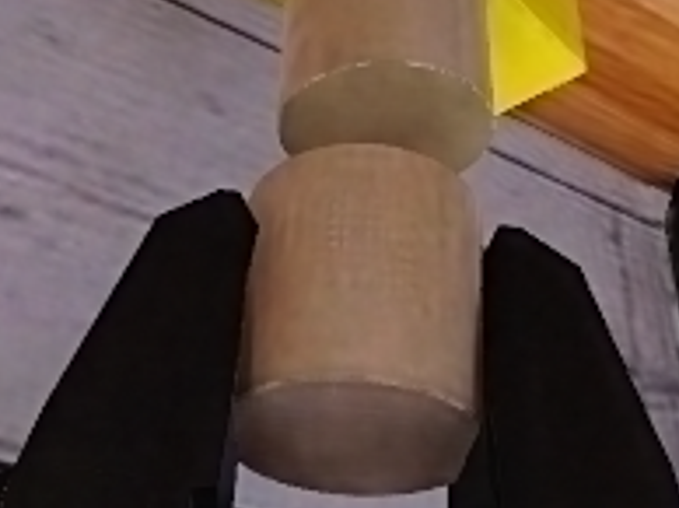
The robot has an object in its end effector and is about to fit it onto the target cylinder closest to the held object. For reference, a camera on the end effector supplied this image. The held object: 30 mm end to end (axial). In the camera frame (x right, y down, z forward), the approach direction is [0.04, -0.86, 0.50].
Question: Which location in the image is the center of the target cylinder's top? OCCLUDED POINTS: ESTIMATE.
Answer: (385, 134)

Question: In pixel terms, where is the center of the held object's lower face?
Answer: (363, 220)

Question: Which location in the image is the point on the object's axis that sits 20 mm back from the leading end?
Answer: (355, 361)

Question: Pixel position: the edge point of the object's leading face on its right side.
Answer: (482, 223)

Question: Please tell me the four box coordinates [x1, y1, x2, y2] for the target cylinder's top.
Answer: [277, 62, 495, 194]

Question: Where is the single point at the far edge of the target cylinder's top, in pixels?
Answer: (383, 194)

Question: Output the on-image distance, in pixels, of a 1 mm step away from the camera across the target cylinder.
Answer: 4.6

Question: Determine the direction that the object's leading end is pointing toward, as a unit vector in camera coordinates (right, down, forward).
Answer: [0.08, -0.80, 0.59]

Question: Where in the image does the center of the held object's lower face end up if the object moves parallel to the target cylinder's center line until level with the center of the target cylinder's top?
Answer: (364, 134)

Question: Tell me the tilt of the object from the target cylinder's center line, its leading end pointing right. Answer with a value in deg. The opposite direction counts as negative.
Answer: +2

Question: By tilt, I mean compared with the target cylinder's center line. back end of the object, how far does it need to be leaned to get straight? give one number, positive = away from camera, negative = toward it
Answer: +6°
